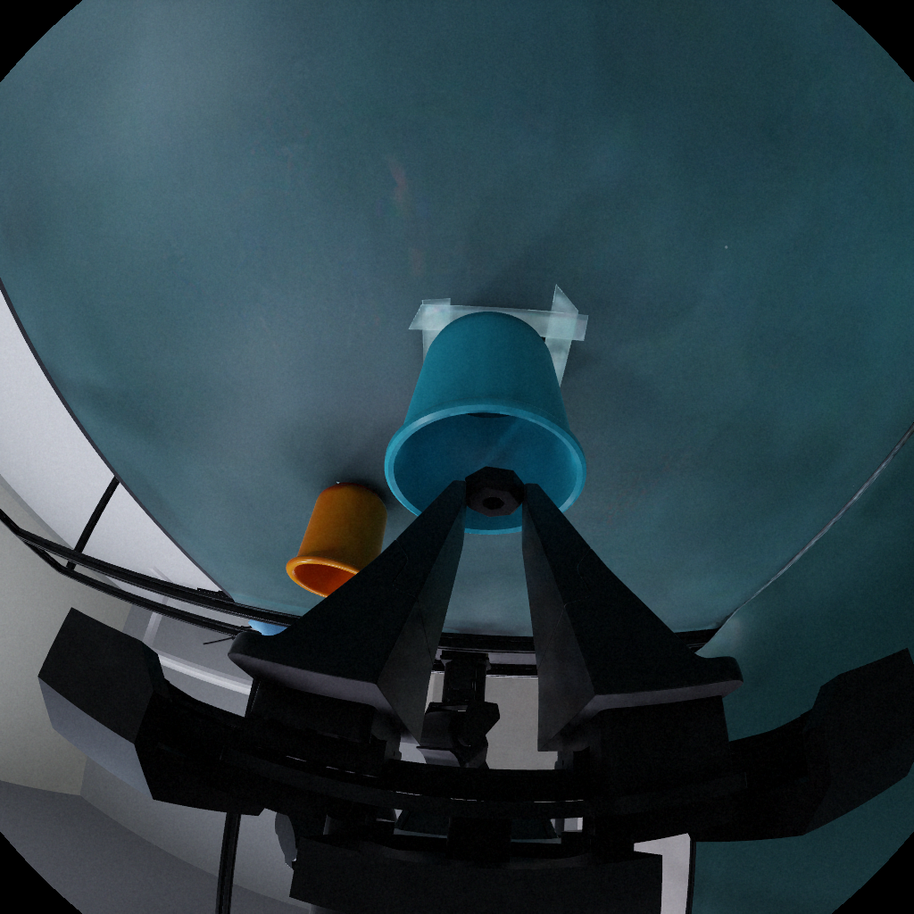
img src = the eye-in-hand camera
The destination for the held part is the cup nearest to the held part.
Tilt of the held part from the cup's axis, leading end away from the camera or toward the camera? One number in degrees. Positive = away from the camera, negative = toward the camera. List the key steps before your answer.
Leading end at (494, 484)
10 mm back along its center line: (492, 512)
If it were straight, that would be at (494, 512)
The difference has a component of 0.1 px away from the camera
At about 1.95 px/mm, that's 0.1 / 1.95 = 0.1 mm
Its tail end leans asin(0.1 / 10) = 1° that way, so its leading end points toward the camera
Answer: -1
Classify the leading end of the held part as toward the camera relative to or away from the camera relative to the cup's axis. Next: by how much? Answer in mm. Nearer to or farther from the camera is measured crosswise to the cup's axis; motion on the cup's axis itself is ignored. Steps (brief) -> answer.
Leading end at (494, 484), cup at (484, 483)
Gap along the axis ≈ 8.1 mm
Pushed straight in, it lands at (495, 464)
Its miss has a component of 19.4 px toward the camera
Scale that way ≈ 1.96 px/mm
Offset = 19.4 / 1.96 = 9.9 mm
Answer: toward, 9.9 mm
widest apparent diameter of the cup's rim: 187 px
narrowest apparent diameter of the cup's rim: 119 px
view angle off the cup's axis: 52°
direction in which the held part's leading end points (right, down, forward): [0.12, -0.75, 0.66]
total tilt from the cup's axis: 2°
